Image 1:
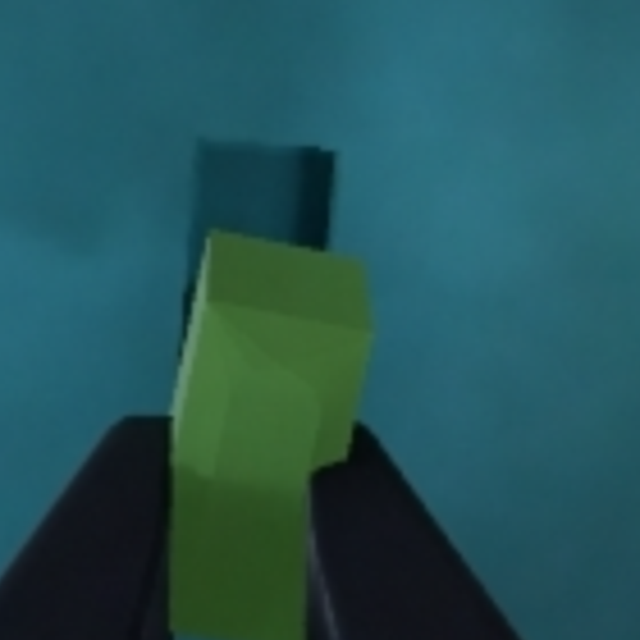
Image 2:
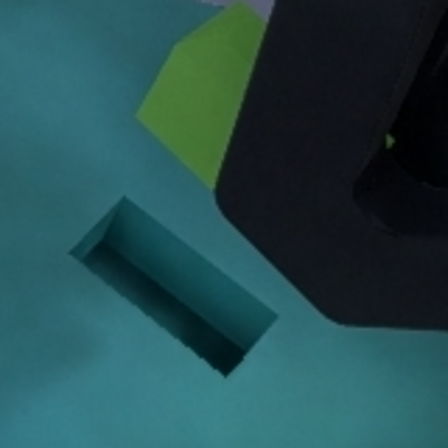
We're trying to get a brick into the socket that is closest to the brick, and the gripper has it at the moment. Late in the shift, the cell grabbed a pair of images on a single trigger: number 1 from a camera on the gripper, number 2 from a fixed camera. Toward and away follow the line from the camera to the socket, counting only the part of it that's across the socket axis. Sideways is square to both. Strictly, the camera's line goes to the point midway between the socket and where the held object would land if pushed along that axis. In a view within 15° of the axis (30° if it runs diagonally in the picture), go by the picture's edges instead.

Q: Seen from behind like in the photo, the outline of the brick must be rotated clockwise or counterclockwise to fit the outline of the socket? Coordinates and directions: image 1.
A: counterclockwise
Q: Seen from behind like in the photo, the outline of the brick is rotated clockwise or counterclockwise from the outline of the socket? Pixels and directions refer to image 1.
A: clockwise
